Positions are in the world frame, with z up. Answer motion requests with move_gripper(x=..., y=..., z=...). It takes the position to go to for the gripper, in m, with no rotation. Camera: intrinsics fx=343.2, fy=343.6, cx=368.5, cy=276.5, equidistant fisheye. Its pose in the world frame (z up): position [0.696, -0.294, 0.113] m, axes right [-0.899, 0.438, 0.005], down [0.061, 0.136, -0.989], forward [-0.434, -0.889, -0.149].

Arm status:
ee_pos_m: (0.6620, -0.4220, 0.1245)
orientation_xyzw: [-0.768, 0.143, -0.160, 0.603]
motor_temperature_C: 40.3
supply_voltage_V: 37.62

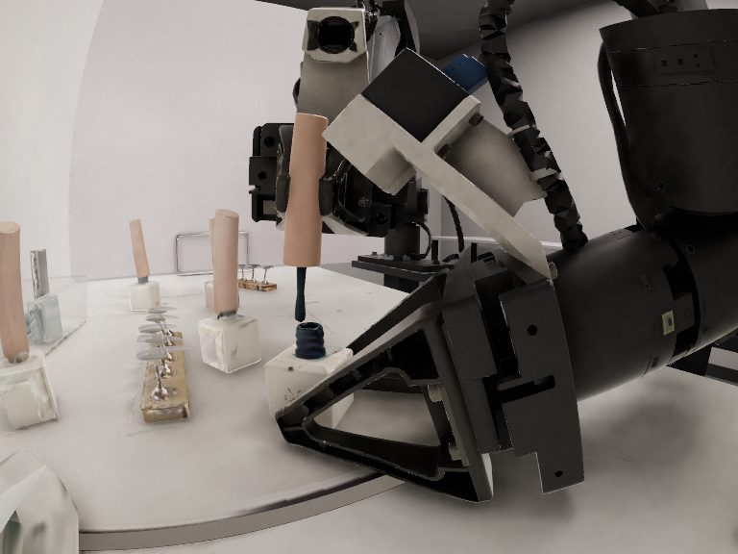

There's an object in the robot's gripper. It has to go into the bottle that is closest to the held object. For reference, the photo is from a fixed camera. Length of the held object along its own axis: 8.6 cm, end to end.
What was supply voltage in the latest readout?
37.62 V

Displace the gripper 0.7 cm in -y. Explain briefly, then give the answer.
Now at (0.6620, -0.4220, 0.1245)
Move by (0.0000, -0.0070, 0.0000)
x: 0.6620 + 0.0000 = 0.6620
y: -0.4220 - 0.0070 = -0.4290
z: 0.1245 + 0.0000 = 0.1245
Final answer: move_gripper(x=0.6620, y=-0.4290, z=0.1245)
